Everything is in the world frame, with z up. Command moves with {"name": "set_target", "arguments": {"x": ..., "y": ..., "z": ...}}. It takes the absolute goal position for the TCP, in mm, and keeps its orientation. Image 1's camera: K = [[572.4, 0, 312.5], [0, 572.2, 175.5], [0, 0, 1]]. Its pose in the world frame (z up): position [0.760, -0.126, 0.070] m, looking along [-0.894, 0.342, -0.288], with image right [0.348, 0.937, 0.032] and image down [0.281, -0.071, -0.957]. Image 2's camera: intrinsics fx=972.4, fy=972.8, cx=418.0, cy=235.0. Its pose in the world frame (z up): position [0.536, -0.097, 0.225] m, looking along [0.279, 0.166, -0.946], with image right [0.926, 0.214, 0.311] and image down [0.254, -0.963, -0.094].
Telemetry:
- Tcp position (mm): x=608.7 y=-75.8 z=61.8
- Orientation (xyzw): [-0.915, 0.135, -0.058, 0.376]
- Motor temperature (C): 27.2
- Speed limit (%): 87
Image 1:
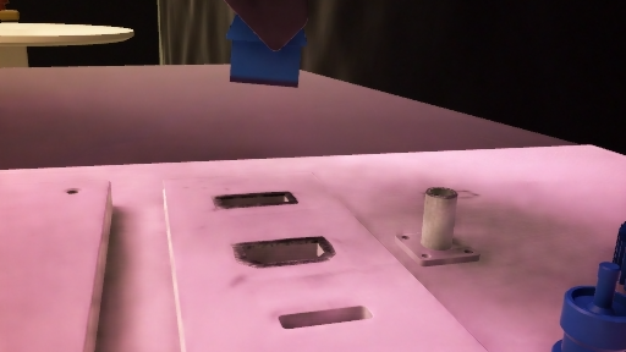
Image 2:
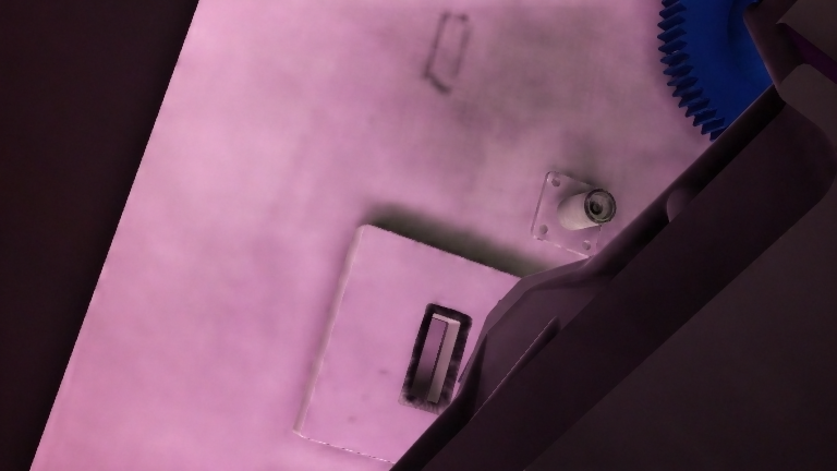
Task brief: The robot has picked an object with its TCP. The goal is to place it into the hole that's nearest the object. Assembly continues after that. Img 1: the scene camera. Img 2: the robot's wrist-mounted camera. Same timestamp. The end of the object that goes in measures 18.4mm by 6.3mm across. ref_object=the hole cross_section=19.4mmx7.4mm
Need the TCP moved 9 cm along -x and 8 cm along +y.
{"name": "set_target", "arguments": {"x": 518.7, "y": 4.2, "z": 61.8}}
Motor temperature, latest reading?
27.2 C
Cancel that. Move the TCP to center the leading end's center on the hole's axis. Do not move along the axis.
{"name": "set_target", "arguments": {"x": 609.4, "y": -78.4, "z": 61.8}}
